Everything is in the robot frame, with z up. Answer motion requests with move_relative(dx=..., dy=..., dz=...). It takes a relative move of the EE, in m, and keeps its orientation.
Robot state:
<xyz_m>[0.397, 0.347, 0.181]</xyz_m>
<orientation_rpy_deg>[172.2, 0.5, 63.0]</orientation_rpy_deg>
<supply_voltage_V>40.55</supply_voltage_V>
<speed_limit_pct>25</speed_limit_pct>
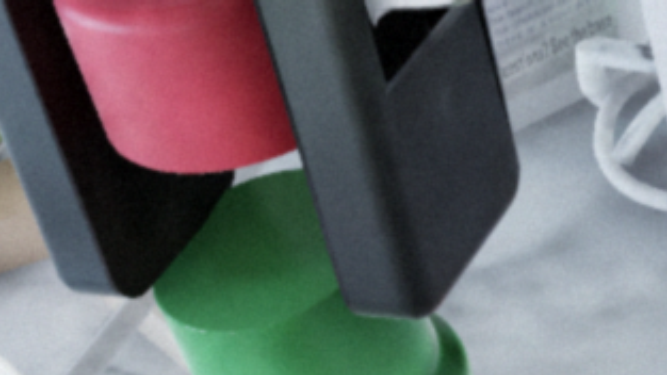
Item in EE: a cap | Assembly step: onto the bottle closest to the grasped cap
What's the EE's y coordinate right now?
0.347
